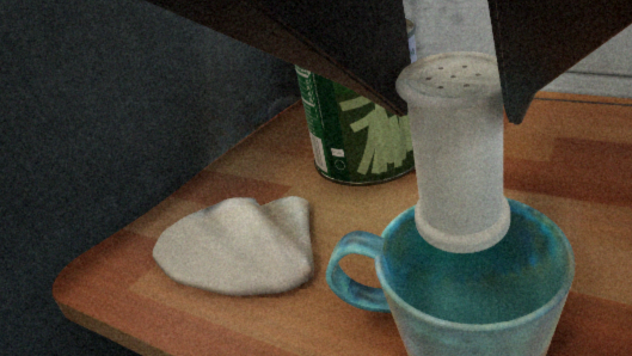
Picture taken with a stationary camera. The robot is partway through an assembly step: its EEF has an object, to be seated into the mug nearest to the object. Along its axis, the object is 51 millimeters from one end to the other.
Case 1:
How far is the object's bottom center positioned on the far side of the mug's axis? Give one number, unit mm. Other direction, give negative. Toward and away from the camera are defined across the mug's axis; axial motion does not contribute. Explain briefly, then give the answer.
Bottom at x=462, y=219, mug at x=470, y=248
Gap along the axis ≈ 3.8 mm
Pushed straight in, it lands at x=462, y=229
Its miss has a component of 19.3 px away from the camera
Scale that way ≈ 2.12 px/mm
Offset = 19.3 / 2.12 = 9.1 mm
Final answer: 9.1

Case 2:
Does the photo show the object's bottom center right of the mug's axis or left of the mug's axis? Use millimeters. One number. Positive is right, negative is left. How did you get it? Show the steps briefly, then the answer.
Bottom at x=462, y=219, mug at x=470, y=248
Gap along the axis ≈ 3.8 mm
Pushed straight in, it lands at x=462, y=229
Its miss has a component of 7.4 px left
Scale that way ≈ 3.25 px/mm
Offset = 7.4 / 3.25 = 2.3 mm
Final answer: -2.3

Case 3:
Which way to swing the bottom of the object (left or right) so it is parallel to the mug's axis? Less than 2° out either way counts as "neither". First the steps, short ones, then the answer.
Bottom at x=462, y=219
50 mm back along its center line: x=453, y=77
If it were straight, that would be at x=455, y=70
The difference has a component of 2.8 px left
At about 3.87 px/mm, that's 2.8 / 3.87 = 0.7 mm
Its back end leans asin(0.7 / 50) = 1° that way, so its bottom points right
Final answer: neither

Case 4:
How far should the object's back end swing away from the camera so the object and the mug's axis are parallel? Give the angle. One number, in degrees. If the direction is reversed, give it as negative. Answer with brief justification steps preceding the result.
If it were straight, the object would be seen about 52° from end-on
It's seen about 46° from end-on
Its back end leans 52 - 46 = 6° towards the camera, so its bottom points away from the camera
Final answer: 6
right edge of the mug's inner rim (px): x=566, y=248
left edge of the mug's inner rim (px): x=380, y=248
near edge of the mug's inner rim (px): x=474, y=323
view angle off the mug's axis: 48°
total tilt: 5°
